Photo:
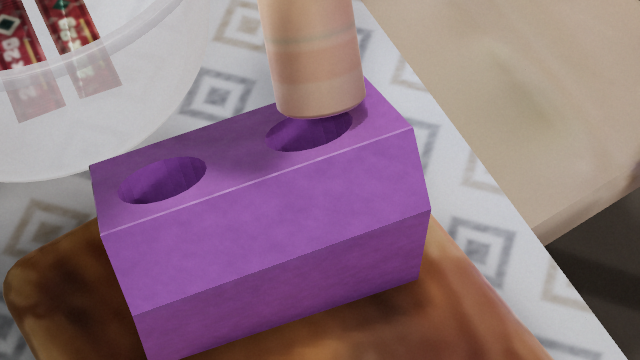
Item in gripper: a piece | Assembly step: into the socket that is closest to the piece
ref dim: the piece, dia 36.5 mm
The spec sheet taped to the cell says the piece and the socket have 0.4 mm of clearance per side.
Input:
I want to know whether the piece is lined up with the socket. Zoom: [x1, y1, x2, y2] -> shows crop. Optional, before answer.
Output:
[160, 0, 420, 260]
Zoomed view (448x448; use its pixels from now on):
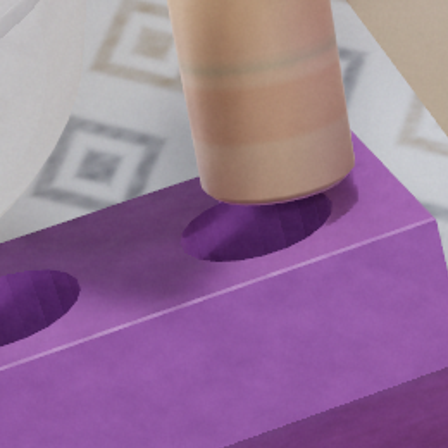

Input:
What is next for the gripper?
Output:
Swing the piece's tail end 5.1° left and 6.7° toward the camera, pivoting on its leading end. Move the piece 8.1 mm left. Then guide it straight in.

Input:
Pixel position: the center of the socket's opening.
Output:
x=255, y=223

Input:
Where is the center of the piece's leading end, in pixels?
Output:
x=279, y=183

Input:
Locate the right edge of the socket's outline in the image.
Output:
x=331, y=202

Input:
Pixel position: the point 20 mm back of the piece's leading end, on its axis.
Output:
x=266, y=101

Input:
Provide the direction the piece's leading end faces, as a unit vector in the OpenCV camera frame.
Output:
[0.16, 0.92, 0.35]

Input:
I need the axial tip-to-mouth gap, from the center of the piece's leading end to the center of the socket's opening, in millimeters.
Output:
8.4 mm

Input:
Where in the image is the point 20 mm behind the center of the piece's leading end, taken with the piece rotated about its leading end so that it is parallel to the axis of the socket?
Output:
x=259, y=106

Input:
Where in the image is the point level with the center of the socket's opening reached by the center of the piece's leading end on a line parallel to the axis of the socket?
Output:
x=288, y=214
